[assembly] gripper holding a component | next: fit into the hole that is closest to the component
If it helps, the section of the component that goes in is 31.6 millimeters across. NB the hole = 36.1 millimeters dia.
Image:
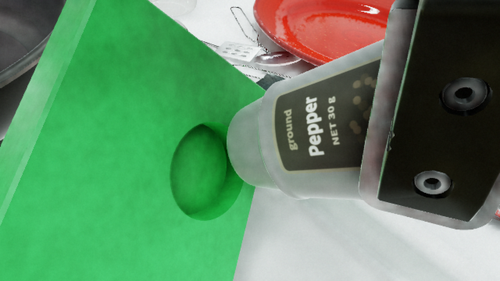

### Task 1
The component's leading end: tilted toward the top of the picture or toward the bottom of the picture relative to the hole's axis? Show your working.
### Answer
Leading end at [247, 147]
30 mm back along its center line: [322, 134]
If it were straight, that would be at [321, 151]
The difference has a component of 18.1 px toward the top of the picture
At about 3.27 px/mm, that's 18.1 / 3.27 = 5.5 mm
Its tail end leans asin(5.5 / 30) = 11° that way, so its leading end points toward the bottom of the picture
So: Down
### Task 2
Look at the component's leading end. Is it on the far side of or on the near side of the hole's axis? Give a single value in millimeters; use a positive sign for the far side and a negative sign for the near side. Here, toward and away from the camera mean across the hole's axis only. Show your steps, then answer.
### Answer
Leading end at [247, 147], hole at [212, 170]
Gap along the axis ≈ 9.5 mm
Pushed straight in, it lands at [229, 146]
Its miss has a component of 15.0 px to the far side
Scale that way ≈ 1.94 px/mm
Offset = 15.0 / 1.94 = 7.7 mm
So: +7.7
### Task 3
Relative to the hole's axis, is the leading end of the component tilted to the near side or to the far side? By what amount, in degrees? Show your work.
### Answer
Leading end at [247, 147]
30 mm back along its center line: [322, 134]
If it were straight, that would be at [321, 151]
The difference has a component of 1.3 px to the far side
At about 1.62 px/mm, that's 1.3 / 1.62 = 0.8 mm
Its tail end leans asin(0.8 / 30) = 2° that way, so its leading end points to the near side
So: 2° to the near side
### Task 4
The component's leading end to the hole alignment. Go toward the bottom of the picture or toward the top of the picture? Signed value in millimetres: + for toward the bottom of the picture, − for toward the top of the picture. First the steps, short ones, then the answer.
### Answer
Leading end at [247, 147], hole at [212, 170]
Gap along the axis ≈ 9.5 mm
Pushed straight in, it lands at [229, 146]
Its miss has a component of 25.9 px toward the top of the picture
Scale that way ≈ 2.65 px/mm
Offset = 25.9 / 2.65 = 9.8 mm
So: +9.8
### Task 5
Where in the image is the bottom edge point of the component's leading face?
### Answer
[249, 182]
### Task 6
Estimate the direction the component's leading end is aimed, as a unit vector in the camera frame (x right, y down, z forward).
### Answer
[-0.77, 0.15, 0.62]
